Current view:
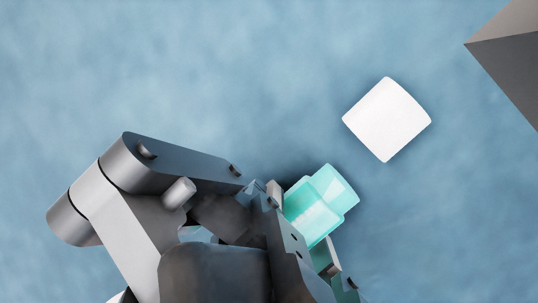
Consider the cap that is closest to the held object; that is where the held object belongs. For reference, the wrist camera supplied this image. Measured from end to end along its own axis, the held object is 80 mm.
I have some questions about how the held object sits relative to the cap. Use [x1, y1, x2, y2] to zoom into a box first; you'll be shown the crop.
[260, 70, 440, 250]
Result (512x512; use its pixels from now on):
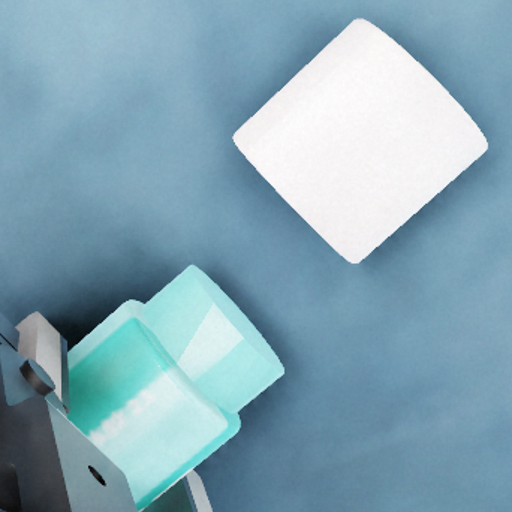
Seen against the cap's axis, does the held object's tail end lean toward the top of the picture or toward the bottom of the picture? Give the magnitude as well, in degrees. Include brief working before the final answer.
Leading end at (238, 317)
20 mm back along its center line: (138, 402)
If it were straight, that would be at (141, 404)
The difference has a component of 3.5 px toward the top of the picture
At about 6.66 px/mm, that's 3.5 / 6.66 = 0.5 mm
Its tail end leans asin(0.5 / 20) = 1° that way, so its leading end points toward the bottom of the picture
Final answer: 1° up
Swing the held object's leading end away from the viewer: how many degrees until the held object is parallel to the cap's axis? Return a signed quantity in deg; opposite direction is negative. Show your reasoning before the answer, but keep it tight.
Leading end at (238, 317)
20 mm back along its center line: (138, 402)
If it were straight, that would be at (141, 404)
The difference has a component of 0.9 px toward the viewer
At about 1.7 px/mm, that's 0.9 / 1.7 = 0.5 mm
Its tail end leans asin(0.5 / 20) = 1° that way, so its leading end points away from the viewer
Final answer: -1
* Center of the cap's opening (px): (291, 201)
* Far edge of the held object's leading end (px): (243, 310)
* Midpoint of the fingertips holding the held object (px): (71, 447)
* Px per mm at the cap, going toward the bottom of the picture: 6.9
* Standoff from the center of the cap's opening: 17.5 mm
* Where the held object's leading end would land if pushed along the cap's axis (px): (327, 237)
